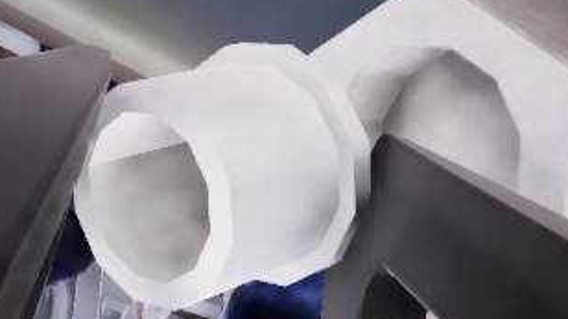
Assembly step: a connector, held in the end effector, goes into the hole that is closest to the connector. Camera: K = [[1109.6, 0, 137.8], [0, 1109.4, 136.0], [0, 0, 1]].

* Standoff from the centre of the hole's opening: 20.0 mm
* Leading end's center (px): [271, 161]
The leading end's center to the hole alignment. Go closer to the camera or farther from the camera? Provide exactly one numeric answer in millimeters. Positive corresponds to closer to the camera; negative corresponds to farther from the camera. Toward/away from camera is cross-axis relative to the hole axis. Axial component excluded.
3.1
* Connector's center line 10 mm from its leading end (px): [202, 181]
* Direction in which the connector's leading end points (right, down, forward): [0.72, -0.17, 0.67]
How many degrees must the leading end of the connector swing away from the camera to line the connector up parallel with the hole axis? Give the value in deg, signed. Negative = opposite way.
-1
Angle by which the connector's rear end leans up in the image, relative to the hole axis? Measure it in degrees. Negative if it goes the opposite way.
-10
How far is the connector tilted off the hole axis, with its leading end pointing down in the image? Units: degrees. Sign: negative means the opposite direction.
-10
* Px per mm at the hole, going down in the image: 9.2
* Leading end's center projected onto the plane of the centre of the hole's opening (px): [392, 157]
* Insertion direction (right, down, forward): [0.75, -0.01, 0.67]
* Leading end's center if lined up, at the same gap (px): [295, 161]
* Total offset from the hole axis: 3.1 mm
